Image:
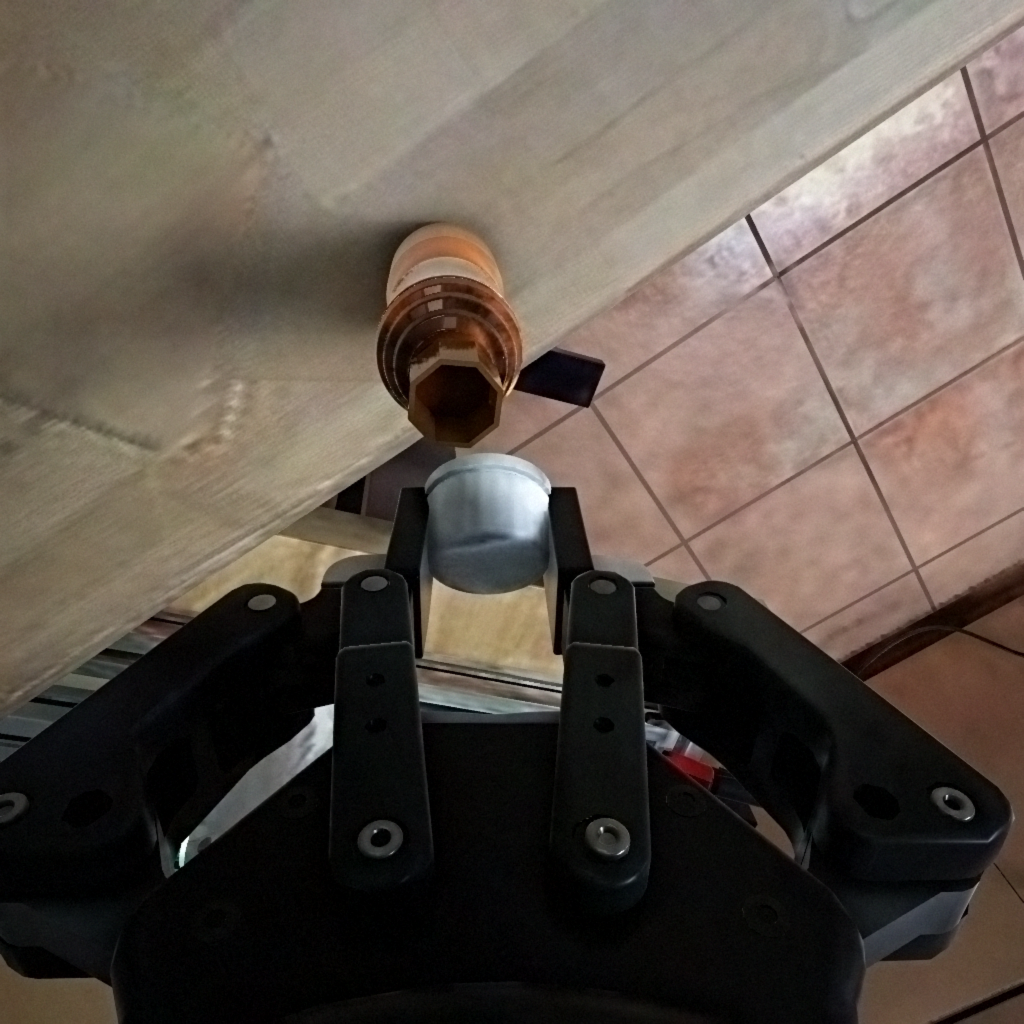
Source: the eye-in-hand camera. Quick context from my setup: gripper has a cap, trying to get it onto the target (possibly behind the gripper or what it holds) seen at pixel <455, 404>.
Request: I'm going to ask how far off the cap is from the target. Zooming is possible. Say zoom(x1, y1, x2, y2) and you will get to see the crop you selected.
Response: zoom(360, 330, 680, 650)
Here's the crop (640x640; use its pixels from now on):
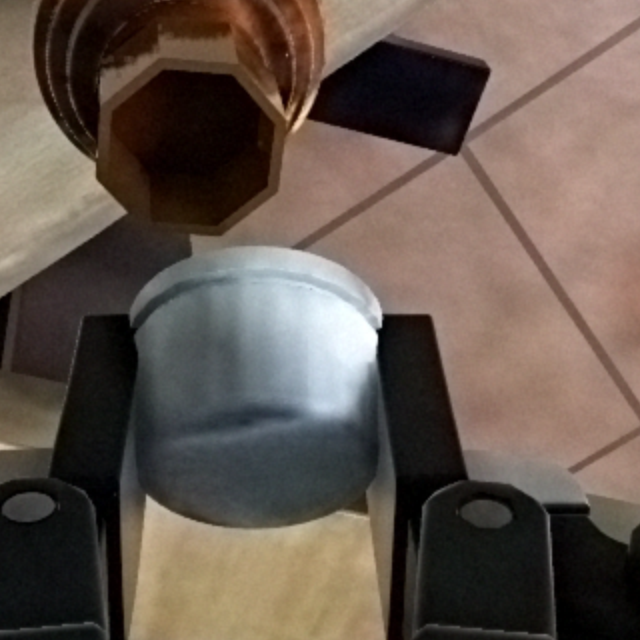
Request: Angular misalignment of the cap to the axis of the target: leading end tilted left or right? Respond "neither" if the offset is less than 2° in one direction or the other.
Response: right
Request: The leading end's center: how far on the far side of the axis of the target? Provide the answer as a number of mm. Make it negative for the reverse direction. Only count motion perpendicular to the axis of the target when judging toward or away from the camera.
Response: 15.4
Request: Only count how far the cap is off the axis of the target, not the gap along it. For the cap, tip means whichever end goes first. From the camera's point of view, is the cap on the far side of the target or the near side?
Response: The far side
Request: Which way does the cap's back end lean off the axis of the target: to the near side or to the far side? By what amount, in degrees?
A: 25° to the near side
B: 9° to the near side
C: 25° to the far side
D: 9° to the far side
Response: C
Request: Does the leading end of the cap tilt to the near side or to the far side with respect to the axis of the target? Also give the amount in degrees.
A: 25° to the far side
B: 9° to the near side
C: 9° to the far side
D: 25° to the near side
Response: D
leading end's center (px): [256, 325]
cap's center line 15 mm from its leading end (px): [256, 433]
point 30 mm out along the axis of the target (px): [203, 254]
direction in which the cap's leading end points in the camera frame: [-0.02, -0.81, 0.58]
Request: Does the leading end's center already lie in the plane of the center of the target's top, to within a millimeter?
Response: no
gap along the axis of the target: 18.7 mm
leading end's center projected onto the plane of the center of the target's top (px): [244, 256]
